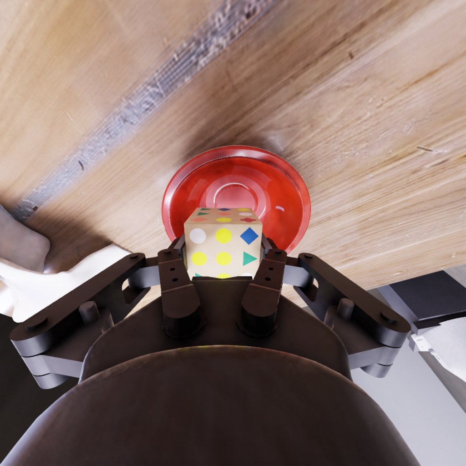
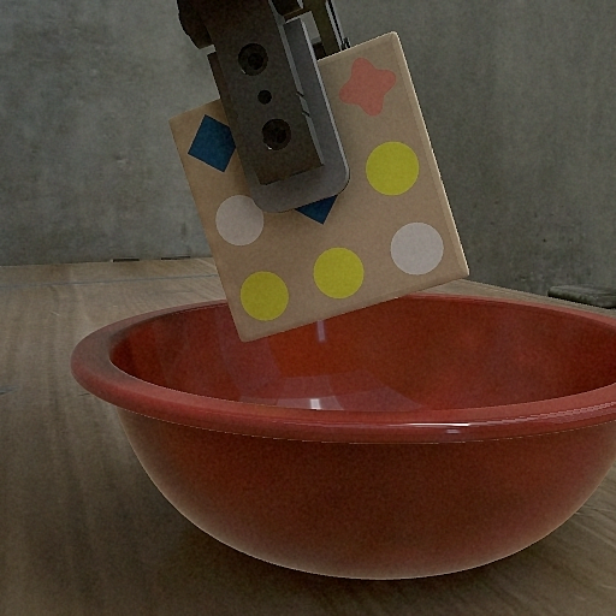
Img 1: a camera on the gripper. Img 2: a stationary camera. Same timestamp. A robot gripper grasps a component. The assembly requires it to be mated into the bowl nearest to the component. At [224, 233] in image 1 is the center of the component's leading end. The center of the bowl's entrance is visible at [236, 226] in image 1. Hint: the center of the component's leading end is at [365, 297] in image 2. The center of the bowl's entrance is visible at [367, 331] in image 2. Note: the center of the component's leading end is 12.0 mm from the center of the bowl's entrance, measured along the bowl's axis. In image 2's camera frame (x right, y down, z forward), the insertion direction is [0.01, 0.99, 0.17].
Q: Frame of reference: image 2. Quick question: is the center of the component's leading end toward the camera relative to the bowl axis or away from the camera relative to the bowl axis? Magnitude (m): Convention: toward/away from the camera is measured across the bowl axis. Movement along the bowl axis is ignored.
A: Toward, 0.0131 m

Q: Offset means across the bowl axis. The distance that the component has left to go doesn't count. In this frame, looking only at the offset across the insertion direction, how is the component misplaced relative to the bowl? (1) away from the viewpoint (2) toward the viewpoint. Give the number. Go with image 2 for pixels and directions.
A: 2

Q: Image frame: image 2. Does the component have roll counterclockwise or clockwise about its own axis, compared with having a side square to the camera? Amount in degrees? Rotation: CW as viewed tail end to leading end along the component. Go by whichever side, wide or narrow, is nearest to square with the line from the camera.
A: Clockwise, 8.5°

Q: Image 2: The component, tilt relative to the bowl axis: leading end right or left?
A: Right

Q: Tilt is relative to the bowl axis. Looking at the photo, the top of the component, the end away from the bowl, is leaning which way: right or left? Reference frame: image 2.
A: left

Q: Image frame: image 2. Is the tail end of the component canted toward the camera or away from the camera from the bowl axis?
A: Away

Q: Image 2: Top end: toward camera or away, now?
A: away

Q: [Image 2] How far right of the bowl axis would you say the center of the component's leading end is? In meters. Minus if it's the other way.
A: -0.0007

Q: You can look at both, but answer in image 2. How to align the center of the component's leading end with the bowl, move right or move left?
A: Right
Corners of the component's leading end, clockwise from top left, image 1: [196, 207], [251, 207], [248, 256], [199, 256]
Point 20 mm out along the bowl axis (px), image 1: [236, 237]
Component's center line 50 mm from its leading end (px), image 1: [223, 254]
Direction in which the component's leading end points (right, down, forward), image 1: [-0.04, -0.34, 0.94]
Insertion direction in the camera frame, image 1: [-0.01, -0.61, 0.79]
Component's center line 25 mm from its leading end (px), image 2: [337, 208]
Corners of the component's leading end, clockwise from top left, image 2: [240, 345], [291, 311], [464, 259], [470, 277]
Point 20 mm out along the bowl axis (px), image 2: [367, 263]
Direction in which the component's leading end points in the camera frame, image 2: [0.30, 0.95, 0.08]
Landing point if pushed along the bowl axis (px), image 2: [365, 340]
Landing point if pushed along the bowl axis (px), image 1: [224, 226]

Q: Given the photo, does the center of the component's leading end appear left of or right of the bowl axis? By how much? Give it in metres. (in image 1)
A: Left, 0.0131 m

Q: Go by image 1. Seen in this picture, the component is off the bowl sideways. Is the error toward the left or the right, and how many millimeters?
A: Toward the left, 13.1 mm
